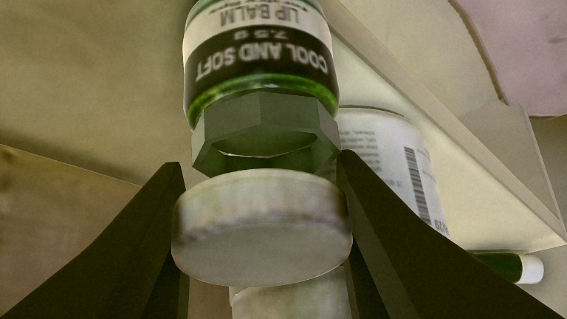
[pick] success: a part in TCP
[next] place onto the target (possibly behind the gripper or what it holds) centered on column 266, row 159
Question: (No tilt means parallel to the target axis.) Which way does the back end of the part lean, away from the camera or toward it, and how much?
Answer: Toward the camera, 7 degrees.

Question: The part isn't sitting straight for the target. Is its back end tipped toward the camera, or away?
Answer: Toward

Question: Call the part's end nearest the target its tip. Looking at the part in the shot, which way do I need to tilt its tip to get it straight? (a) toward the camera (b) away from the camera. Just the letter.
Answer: a

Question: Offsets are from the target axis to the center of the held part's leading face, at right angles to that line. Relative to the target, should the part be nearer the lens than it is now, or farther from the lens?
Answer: Nearer

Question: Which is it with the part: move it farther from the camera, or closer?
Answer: Move it closer to the camera, 5.7 mm.

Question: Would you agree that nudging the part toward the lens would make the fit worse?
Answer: No

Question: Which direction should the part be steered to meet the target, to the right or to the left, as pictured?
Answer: It should be steered to the right.

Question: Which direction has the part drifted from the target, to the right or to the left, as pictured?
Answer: It has drifted to the left.

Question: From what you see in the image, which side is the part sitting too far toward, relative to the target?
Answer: The left
